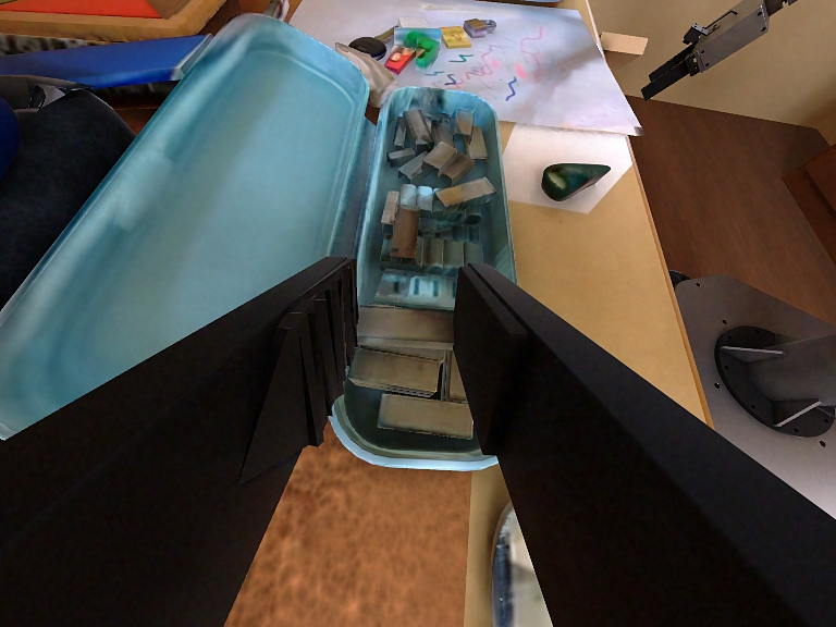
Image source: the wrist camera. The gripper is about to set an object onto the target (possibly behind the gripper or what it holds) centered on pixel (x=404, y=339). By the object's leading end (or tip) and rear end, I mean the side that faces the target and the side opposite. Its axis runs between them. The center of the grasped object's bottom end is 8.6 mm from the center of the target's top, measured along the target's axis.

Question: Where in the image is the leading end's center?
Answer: [406, 331]
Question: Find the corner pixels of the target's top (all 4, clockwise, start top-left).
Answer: [365, 318], [448, 332], [445, 361], [358, 347]
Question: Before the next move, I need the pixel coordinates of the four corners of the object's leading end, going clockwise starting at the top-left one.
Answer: [362, 313], [451, 319], [452, 350], [357, 344]
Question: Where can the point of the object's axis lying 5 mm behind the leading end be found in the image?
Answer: [406, 325]
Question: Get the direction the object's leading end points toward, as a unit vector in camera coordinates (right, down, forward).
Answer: [-0.06, 0.48, 0.87]
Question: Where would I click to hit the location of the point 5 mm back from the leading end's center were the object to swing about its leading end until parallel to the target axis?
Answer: [406, 326]
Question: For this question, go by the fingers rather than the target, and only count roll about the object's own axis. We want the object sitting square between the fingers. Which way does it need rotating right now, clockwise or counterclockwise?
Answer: It needs rotating counterclockwise, by 2°.
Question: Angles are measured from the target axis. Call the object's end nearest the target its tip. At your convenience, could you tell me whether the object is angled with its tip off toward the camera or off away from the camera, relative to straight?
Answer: Toward
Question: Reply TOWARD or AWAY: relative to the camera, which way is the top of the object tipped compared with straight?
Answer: AWAY
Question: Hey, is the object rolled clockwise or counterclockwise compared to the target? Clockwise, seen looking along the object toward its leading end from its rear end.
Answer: Counterclockwise
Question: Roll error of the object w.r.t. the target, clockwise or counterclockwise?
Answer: Counterclockwise
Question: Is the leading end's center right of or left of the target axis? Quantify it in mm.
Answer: 0.4 mm right
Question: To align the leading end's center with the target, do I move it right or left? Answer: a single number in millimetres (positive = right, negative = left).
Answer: -0.4
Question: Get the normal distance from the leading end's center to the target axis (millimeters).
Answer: 0.6
